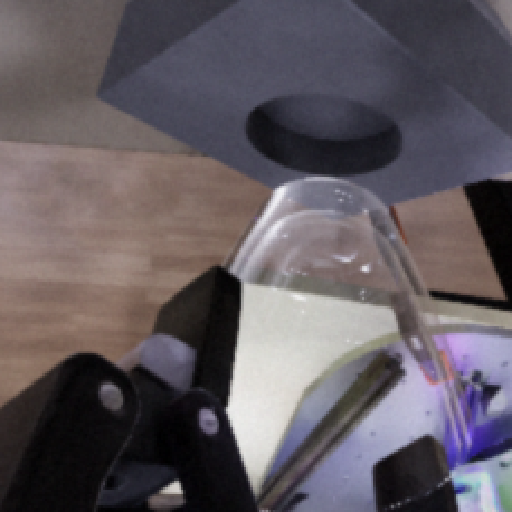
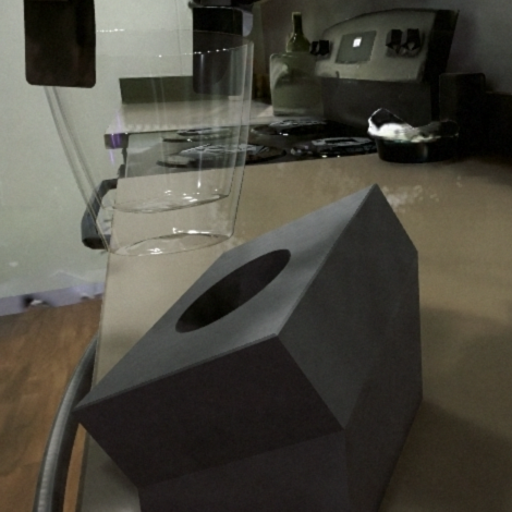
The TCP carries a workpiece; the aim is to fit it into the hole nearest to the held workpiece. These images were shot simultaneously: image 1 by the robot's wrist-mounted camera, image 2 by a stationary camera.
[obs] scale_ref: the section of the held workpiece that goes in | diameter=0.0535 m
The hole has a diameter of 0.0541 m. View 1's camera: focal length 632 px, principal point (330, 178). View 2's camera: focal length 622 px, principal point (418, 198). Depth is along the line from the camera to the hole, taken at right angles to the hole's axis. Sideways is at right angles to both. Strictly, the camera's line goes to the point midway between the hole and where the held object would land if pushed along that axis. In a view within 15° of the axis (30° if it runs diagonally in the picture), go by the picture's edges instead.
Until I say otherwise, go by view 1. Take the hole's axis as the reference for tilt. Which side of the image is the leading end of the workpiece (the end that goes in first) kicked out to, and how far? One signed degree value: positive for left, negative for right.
3°
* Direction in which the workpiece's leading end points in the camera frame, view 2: [0.05, 0.99, 0.15]
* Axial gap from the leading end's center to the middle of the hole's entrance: 29.5 mm
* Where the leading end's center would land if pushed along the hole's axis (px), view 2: (215, 303)
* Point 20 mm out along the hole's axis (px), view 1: (317, 191)
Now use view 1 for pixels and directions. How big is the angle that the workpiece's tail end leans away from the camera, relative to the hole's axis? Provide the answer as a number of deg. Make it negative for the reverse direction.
-27
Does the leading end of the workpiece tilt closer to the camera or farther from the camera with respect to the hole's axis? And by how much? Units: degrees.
Farther, 27 degrees
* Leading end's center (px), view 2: (172, 244)
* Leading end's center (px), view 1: (321, 230)
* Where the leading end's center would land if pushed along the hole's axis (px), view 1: (331, 153)
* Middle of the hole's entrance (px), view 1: (323, 139)
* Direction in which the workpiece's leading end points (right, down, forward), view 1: [0.01, -0.59, 0.81]
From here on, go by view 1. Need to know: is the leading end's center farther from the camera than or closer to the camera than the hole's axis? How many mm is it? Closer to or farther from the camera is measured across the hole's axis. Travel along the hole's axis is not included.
Farther, 9.2 mm
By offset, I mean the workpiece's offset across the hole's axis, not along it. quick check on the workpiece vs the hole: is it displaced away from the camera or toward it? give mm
away from the camera, 9.2 mm
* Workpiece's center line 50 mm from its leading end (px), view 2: (157, 115)
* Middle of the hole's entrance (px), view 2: (234, 288)
